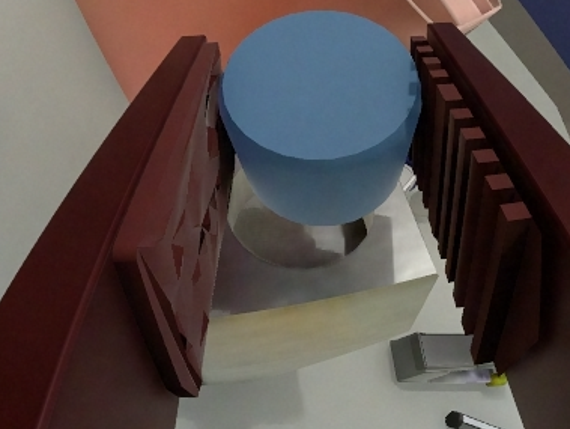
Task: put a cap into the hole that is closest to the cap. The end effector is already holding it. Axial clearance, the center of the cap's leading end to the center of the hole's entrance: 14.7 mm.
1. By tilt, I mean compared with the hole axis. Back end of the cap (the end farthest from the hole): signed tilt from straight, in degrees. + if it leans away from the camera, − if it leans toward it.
-6°

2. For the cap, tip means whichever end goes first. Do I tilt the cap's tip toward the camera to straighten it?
Yes.

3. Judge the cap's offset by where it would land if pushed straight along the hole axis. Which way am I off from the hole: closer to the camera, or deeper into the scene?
Closer to the camera.

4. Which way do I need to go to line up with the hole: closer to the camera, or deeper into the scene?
Deeper into the scene.

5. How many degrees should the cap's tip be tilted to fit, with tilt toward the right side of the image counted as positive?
-4°

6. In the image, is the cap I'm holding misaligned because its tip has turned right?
Yes

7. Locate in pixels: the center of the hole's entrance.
(300, 202)

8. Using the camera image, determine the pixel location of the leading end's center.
(323, 159)

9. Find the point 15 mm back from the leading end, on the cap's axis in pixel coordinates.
(320, 103)

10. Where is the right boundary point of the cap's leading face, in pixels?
(401, 159)

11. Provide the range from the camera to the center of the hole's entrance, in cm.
9.7 cm

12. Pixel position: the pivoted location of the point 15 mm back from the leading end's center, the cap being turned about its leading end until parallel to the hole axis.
(328, 95)

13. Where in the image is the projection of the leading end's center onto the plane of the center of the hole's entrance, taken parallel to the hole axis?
(320, 207)
